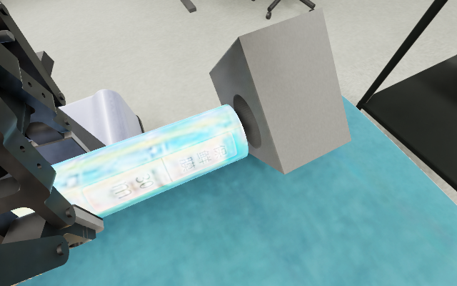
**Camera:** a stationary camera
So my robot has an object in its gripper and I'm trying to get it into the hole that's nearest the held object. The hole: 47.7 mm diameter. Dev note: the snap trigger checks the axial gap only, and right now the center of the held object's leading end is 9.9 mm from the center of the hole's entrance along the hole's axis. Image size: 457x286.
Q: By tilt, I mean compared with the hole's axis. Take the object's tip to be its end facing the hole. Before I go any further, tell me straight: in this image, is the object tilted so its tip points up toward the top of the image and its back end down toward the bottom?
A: No

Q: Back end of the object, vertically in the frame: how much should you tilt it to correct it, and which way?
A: 3°, down

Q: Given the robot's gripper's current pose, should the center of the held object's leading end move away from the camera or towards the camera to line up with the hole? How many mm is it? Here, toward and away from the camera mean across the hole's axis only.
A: Can't tell exactly from this view: probably between 13.0 mm towards and 1.0 mm towards. A closer look or another angle would help.

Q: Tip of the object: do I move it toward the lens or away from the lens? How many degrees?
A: Toward the lens, 3°

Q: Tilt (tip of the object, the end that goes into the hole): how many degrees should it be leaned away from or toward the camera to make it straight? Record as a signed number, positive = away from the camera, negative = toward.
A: -3°

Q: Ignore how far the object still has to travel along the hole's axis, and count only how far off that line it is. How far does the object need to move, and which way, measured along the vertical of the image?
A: 2.8 mm toward the top

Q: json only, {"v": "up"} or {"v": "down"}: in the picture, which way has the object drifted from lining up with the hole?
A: {"v": "down"}

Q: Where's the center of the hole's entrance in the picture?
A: [246, 122]

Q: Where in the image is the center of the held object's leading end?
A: [235, 130]

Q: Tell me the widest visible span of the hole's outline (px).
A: 59

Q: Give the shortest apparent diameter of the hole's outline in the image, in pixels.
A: 17

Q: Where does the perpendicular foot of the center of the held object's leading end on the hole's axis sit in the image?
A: [235, 127]

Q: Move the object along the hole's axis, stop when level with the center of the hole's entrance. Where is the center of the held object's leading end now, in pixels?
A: [245, 126]

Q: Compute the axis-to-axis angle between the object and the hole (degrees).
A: 4
